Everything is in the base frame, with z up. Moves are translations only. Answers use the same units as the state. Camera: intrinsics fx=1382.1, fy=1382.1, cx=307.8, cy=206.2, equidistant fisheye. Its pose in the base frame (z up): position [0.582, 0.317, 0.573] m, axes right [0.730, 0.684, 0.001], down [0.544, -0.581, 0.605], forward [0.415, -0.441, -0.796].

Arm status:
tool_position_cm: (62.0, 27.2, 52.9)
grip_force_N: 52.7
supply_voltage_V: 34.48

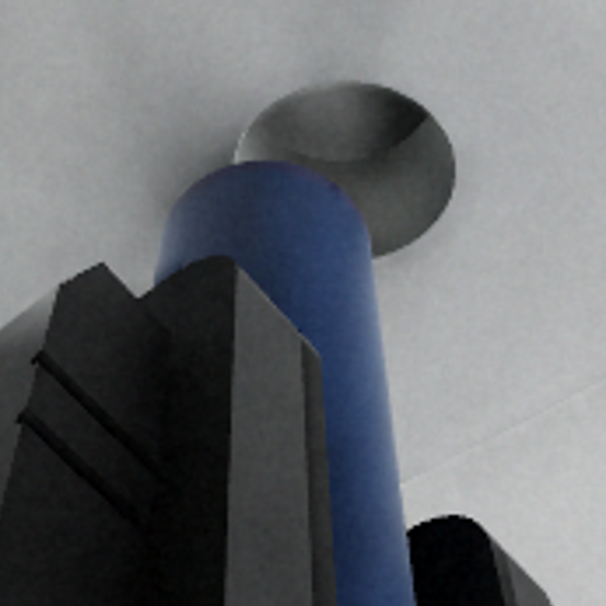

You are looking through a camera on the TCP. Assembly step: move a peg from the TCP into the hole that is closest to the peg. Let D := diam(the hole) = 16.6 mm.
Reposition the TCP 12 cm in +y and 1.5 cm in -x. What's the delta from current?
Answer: (-1.5, 12.0, 0.0)
